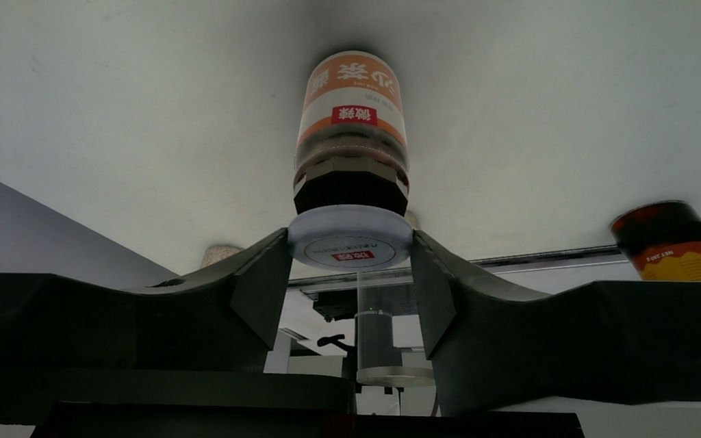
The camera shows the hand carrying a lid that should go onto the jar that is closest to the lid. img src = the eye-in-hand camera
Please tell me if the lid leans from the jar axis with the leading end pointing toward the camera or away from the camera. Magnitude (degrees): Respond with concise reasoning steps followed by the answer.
Leading end at (350, 233)
10 mm back along its center line: (350, 252)
If it were straight, that would be at (349, 251)
The difference has a component of 1.3 px away from the camera
At about 0.96 px/mm, that's 1.3 / 0.96 = 1.4 mm
Its tail end leans asin(1.4 / 10) = 8° that way, so its leading end points toward the camera
So: 8° toward
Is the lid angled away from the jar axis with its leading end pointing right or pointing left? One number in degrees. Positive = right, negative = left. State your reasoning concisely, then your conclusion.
Leading end at (350, 233)
10 mm back along its center line: (350, 252)
If it were straight, that would be at (349, 251)
The difference has a component of 0.2 px right
At about 2.03 px/mm, that's 0.2 / 2.03 = 0.1 mm
Its tail end leans asin(0.1 / 10) = 1° that way, so its leading end points left
So: -1
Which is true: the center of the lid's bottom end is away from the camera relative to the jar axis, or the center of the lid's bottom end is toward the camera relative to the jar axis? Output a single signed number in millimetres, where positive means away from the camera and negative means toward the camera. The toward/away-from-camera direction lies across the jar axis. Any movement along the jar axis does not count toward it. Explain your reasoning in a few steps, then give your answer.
Leading end at (350, 233), jar at (350, 209)
Gap along the axis ≈ 6.9 mm
Pushed straight on, it lands at (350, 222)
Its miss has a component of 13.1 px away from the camera
Scale that way ≈ 1.13 px/mm
Offset = 13.1 / 1.13 = 11.6 mm
So: +11.6
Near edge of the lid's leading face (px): (351, 203)
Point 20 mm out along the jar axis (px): (349, 245)
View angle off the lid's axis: 67°
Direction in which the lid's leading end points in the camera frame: [0.01, -0.90, 0.44]
